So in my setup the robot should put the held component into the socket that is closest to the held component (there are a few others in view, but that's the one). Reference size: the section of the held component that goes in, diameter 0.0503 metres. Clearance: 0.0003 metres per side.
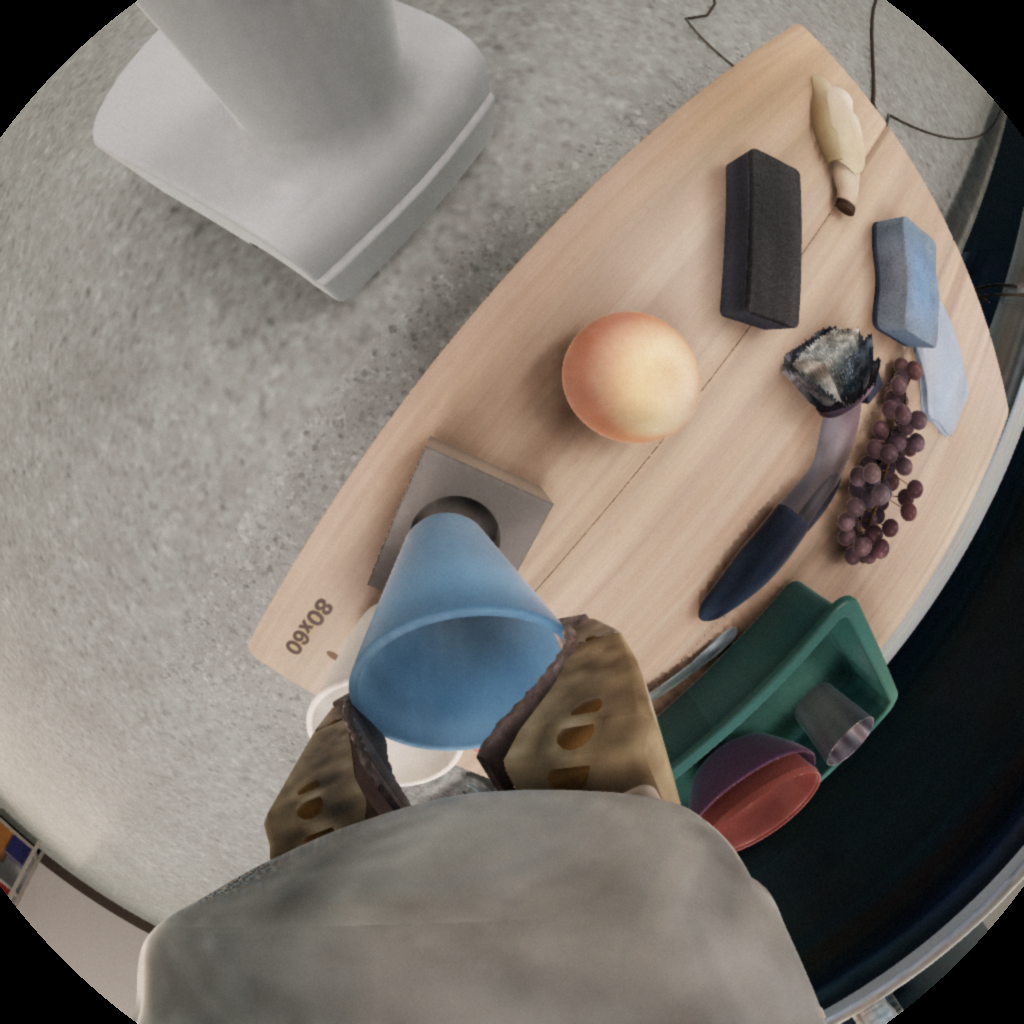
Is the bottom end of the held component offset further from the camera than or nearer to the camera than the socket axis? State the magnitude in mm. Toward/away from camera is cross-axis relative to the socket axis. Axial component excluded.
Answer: 3.7 mm nearer

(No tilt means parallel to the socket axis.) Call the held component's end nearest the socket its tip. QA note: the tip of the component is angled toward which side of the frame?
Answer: Left

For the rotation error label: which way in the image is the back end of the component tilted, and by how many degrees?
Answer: Right, 6°

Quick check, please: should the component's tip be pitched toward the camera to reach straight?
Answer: No
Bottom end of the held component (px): (445, 546)
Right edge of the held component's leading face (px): (485, 544)
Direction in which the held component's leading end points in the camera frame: [-0.21, -0.51, 0.84]
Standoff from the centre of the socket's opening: 18.5 mm
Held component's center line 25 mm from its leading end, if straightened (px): (444, 567)
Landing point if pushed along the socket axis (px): (445, 533)
